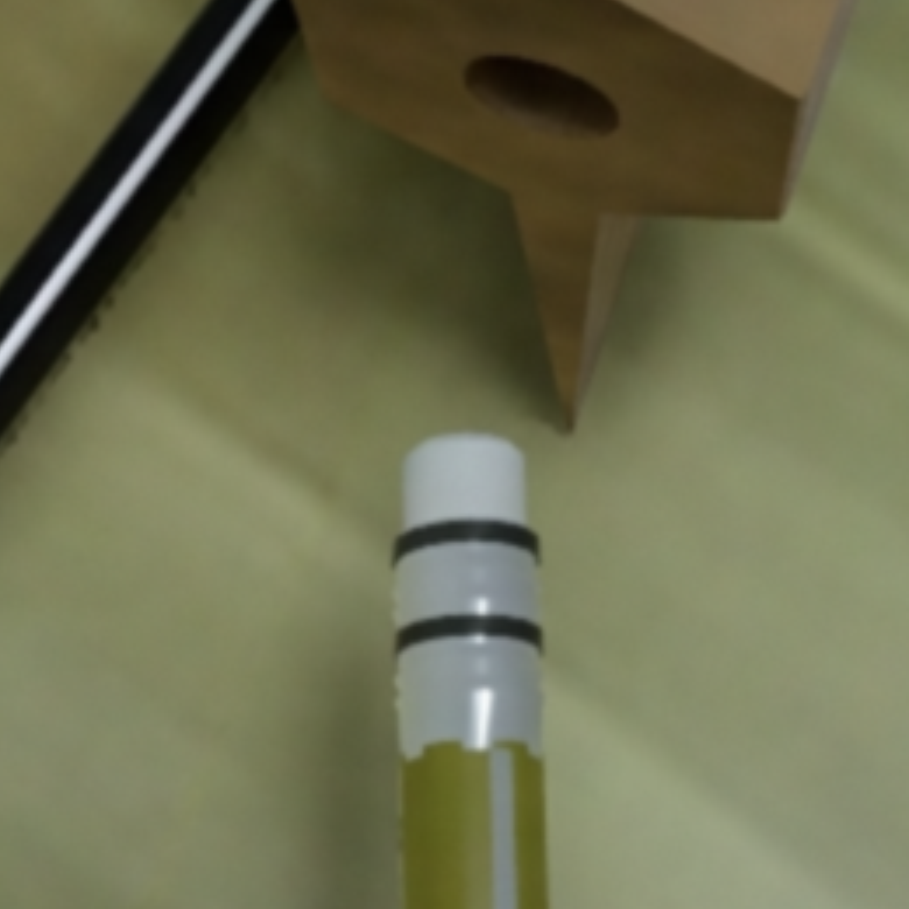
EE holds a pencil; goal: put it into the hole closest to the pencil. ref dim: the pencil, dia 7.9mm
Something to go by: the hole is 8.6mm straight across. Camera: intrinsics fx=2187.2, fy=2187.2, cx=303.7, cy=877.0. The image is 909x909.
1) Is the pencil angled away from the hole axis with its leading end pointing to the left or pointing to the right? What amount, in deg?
Left, 19.2°
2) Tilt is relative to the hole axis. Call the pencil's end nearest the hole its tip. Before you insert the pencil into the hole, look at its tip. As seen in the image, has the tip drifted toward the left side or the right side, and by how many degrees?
The left side, 19.2 degrees
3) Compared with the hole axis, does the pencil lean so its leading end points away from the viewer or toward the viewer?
Away
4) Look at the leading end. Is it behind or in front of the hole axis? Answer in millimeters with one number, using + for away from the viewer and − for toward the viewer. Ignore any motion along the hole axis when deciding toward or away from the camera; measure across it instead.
+4.7
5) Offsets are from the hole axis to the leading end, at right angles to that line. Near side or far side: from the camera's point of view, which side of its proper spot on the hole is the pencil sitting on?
Far side
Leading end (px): (463, 451)
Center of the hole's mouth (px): (540, 98)
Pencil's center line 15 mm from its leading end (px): (470, 719)
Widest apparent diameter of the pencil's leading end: 121 px
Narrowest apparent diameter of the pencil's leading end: 45 px
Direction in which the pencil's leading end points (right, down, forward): [-0.01, -0.98, 0.18]
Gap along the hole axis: 17.8 mm
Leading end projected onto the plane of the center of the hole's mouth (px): (567, 145)
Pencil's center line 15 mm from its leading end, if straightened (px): (374, 712)
